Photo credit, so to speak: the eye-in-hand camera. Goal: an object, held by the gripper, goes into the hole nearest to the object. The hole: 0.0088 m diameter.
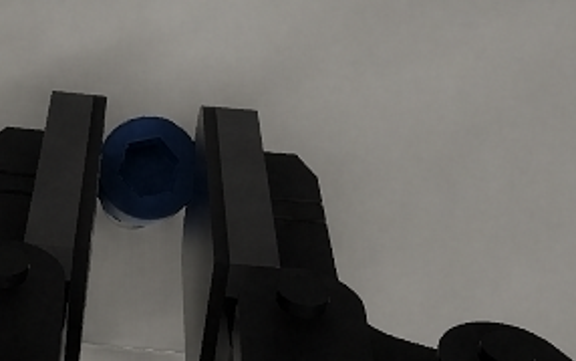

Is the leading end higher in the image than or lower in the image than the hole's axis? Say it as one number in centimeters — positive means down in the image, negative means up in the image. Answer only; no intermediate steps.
-0.26
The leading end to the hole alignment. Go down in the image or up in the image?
Down
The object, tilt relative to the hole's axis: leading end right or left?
Left
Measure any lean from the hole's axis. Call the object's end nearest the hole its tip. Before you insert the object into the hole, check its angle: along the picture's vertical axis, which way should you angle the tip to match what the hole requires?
Up
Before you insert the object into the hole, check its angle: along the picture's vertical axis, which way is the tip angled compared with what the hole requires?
Down
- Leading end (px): (127, 193)
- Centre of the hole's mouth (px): (131, 198)
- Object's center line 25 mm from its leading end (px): (146, 174)
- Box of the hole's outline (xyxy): [101, 169, 162, 228]
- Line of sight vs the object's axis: 8°
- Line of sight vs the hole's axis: 11°
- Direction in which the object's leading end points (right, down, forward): [-0.05, 0.11, 0.99]
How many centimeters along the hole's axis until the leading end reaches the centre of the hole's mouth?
Can't tell exactly when looking along the axis: roughly 0.00 to 1.50 cm. A side view would settle it.
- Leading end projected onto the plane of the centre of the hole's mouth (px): (127, 181)
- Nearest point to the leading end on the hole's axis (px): (132, 212)
